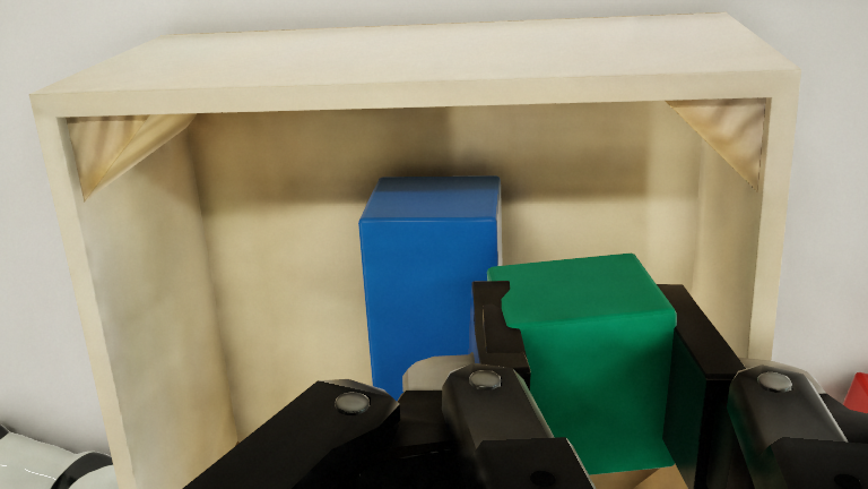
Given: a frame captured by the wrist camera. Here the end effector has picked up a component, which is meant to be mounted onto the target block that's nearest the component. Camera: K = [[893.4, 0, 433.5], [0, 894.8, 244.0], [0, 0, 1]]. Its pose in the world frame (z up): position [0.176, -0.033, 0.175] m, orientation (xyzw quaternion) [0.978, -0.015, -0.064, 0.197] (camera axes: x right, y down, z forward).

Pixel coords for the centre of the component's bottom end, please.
[564, 330]
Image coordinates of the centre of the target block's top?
[433, 346]
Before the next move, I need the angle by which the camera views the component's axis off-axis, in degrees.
27
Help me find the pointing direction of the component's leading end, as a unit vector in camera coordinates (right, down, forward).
[-0.04, -0.33, 0.94]
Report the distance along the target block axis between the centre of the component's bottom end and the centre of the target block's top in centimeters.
1.30 cm
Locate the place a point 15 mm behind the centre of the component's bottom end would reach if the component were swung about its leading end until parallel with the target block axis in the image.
[565, 368]
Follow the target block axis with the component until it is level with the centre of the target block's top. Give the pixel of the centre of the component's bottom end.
[563, 300]
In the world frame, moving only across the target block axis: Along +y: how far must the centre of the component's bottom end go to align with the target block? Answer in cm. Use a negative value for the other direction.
-1.14
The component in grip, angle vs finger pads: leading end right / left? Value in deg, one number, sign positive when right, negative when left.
-1
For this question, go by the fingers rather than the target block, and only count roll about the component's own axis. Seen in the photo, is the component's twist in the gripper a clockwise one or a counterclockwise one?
It's a counterclockwise twist.
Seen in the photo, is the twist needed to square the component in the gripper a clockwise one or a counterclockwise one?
It's a clockwise twist.
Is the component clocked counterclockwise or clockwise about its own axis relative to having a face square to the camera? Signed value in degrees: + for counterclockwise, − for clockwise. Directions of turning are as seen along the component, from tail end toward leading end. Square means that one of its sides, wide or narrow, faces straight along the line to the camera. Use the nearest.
-18
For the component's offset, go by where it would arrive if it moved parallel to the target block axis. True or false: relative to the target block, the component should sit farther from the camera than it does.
True
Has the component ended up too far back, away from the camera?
No
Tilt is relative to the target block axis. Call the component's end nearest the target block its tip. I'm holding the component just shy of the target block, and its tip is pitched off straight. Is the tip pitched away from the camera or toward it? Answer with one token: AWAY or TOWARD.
AWAY
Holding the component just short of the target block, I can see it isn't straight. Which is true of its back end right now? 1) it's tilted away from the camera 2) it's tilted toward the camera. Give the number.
2
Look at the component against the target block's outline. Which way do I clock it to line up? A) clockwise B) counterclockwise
A
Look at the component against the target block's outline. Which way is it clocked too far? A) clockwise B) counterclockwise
B
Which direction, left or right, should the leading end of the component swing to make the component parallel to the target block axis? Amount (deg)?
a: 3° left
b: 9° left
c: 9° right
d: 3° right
c
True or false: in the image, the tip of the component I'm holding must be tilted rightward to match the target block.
True
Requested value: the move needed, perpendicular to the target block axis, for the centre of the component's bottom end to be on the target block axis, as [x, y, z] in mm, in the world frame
[-28.6, -11.4, 0.0]
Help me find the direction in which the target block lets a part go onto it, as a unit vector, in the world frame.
[0.00, 0.00, -1.00]
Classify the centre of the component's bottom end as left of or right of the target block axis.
right
